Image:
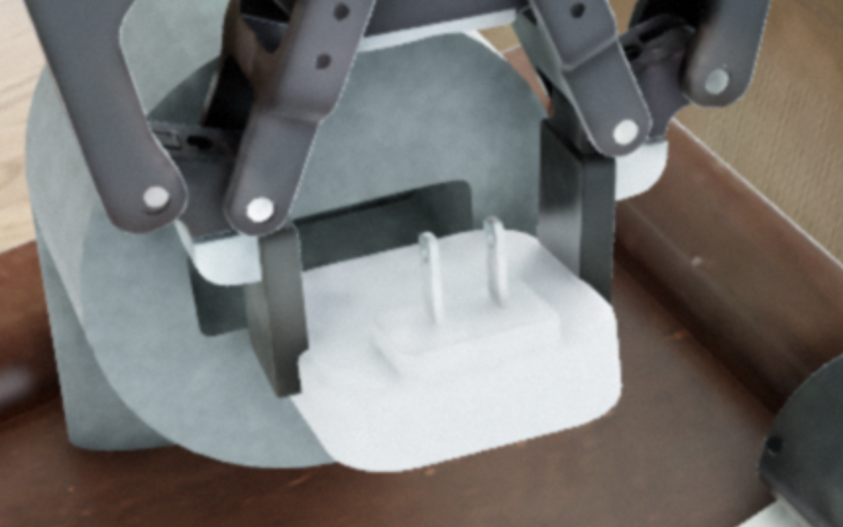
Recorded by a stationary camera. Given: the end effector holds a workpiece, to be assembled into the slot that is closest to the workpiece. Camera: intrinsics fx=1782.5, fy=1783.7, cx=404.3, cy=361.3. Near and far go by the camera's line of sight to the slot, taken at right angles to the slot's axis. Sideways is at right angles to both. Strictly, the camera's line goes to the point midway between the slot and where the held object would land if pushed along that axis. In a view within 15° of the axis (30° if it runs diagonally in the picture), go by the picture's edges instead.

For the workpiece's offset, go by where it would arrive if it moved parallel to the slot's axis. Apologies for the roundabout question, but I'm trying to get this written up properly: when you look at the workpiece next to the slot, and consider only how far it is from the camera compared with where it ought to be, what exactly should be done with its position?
Move it closer to the camera
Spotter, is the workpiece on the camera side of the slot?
No
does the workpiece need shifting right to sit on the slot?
no
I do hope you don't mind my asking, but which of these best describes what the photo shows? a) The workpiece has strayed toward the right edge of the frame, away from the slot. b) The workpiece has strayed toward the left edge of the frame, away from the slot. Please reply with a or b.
a
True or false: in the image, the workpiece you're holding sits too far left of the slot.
False
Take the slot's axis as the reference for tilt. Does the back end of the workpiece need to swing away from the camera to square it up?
Yes
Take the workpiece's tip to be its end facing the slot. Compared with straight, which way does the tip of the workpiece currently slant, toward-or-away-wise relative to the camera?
Away from the camera
